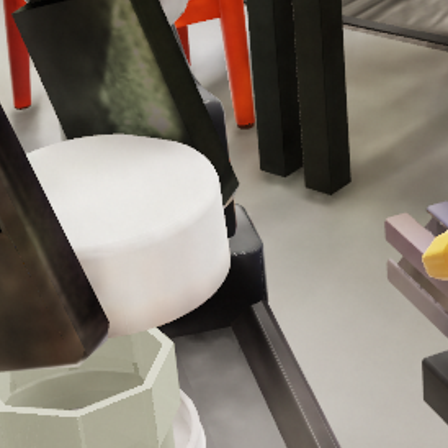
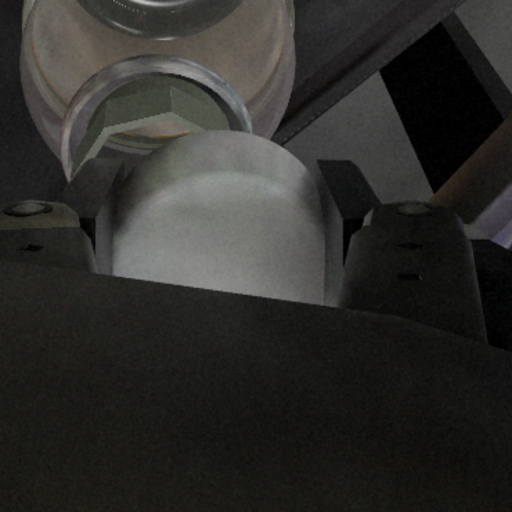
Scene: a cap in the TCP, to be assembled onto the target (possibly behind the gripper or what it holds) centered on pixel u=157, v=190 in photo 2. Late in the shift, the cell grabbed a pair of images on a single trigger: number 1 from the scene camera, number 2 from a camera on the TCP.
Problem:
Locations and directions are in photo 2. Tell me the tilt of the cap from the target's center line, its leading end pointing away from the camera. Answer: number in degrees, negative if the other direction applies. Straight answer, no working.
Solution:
0
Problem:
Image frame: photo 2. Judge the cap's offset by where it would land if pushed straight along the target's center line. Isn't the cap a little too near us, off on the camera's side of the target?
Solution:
No
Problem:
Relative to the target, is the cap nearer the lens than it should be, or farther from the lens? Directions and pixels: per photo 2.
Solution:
Farther
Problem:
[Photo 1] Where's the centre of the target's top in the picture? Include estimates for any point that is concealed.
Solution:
(69, 358)
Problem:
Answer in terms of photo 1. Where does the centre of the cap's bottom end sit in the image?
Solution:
(108, 272)
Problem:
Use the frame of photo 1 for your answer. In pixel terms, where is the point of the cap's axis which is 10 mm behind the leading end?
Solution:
(99, 211)
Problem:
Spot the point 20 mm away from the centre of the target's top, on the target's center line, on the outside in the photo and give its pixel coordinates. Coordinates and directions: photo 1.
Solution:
(49, 232)
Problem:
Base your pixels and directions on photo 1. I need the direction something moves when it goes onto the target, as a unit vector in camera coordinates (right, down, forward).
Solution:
[0.09, 0.87, 0.48]
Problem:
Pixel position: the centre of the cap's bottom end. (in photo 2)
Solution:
(219, 226)
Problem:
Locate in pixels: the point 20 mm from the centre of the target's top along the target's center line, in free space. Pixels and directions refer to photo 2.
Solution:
(156, 262)
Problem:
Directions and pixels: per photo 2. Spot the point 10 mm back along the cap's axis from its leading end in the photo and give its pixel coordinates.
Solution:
(220, 264)
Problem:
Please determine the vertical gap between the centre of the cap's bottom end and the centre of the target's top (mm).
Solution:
8.6
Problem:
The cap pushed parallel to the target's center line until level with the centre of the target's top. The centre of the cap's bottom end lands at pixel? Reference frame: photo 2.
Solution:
(216, 197)
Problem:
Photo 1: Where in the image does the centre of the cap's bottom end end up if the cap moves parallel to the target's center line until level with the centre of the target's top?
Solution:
(116, 324)
